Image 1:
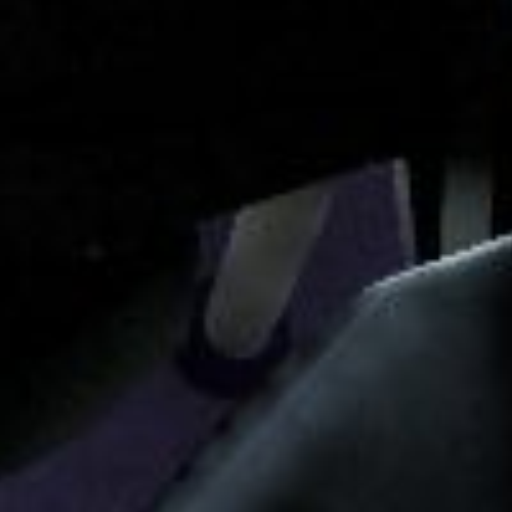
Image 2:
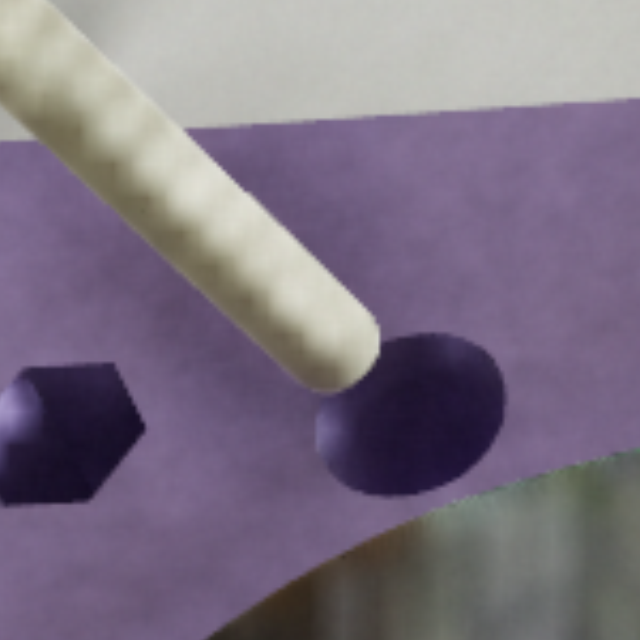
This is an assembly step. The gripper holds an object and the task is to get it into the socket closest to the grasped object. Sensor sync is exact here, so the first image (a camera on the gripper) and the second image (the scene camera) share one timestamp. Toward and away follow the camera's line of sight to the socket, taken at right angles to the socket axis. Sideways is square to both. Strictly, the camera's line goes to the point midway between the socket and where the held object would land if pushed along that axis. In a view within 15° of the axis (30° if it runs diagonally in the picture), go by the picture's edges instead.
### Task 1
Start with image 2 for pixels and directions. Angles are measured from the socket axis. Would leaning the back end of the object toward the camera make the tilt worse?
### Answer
No
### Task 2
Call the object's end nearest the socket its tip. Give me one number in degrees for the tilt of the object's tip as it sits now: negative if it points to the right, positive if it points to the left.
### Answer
-16°
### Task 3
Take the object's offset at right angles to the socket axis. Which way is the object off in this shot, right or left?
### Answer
It's off to the left.
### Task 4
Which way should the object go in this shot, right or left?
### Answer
It should go right.
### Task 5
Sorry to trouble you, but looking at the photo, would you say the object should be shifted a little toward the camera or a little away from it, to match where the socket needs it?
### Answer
toward
